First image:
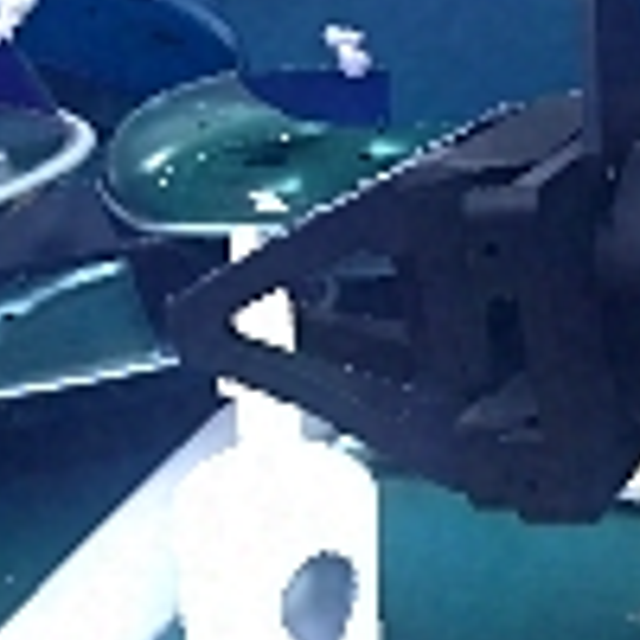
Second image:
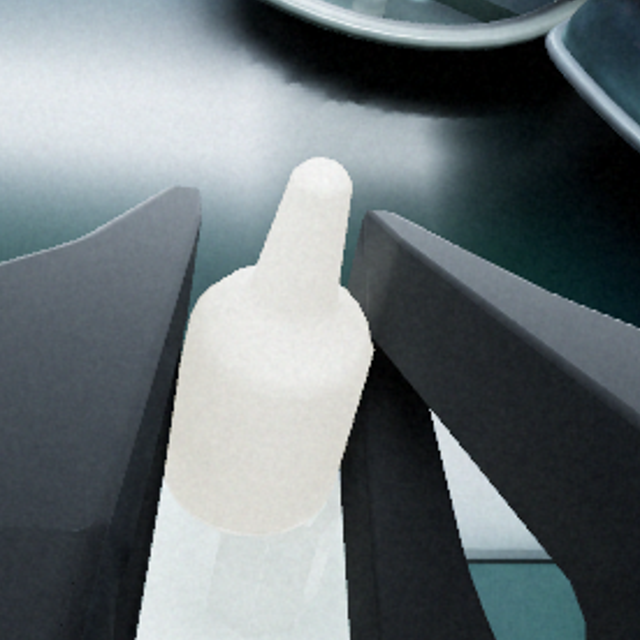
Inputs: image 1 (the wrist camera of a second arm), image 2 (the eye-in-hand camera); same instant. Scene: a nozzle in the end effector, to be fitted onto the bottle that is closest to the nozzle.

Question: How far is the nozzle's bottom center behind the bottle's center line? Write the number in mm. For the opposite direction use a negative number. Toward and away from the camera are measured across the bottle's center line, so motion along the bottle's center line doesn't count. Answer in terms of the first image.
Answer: -3

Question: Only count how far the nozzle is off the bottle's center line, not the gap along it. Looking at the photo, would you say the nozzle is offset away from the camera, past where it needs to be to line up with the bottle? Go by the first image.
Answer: No

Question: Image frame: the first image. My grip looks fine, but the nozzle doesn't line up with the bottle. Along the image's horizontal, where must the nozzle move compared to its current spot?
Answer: To the right of it.

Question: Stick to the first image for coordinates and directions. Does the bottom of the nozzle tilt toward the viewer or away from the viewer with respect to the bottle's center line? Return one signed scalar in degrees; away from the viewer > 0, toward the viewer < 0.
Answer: -1

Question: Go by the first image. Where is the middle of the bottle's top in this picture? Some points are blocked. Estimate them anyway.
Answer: (266, 389)

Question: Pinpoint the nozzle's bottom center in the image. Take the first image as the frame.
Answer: (256, 382)

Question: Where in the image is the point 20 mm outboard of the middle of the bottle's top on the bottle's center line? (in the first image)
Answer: (260, 306)

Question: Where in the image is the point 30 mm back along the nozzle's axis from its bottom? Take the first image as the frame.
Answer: (243, 254)

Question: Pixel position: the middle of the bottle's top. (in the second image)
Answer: (278, 488)

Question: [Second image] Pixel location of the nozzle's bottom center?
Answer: (249, 461)

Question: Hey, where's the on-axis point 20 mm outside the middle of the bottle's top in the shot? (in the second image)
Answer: (311, 352)

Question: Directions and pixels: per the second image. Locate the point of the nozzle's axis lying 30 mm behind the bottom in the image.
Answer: (299, 226)

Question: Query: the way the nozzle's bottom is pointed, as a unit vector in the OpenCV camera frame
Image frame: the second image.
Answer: [-0.19, 0.78, 0.59]

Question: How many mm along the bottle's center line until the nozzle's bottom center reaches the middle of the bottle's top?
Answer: 3 mm

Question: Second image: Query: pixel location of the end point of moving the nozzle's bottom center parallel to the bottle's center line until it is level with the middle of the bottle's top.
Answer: (245, 481)

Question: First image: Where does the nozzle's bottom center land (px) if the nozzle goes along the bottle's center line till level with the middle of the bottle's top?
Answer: (257, 395)
